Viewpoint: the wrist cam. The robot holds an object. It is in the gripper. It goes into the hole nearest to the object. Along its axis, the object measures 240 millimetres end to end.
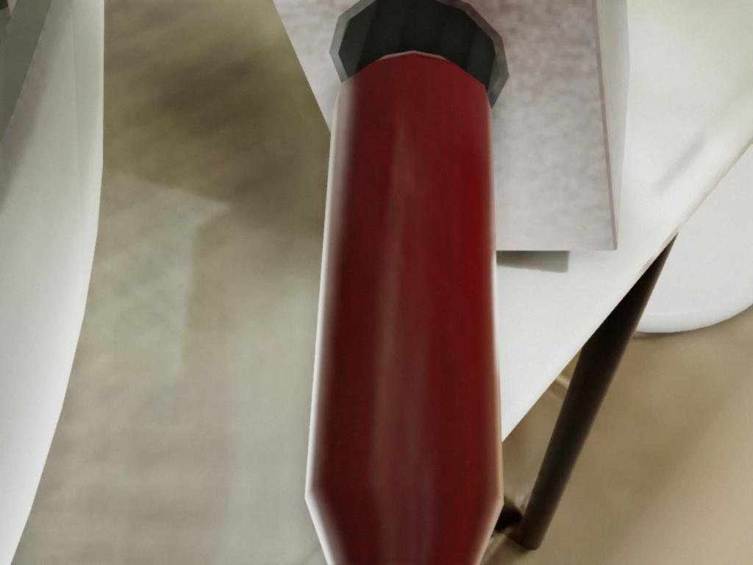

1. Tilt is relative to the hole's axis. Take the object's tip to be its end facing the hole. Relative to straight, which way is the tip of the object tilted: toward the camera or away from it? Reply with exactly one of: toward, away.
toward

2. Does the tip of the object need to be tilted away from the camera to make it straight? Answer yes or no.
yes

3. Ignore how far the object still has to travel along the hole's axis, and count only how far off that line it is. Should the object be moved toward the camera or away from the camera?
toward the camera

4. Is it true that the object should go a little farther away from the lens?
No

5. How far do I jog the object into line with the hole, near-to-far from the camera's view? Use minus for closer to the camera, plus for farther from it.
-2.6 mm

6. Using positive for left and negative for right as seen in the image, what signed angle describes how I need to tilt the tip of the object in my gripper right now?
-11°

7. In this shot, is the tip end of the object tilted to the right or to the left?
It's tilted to the left.
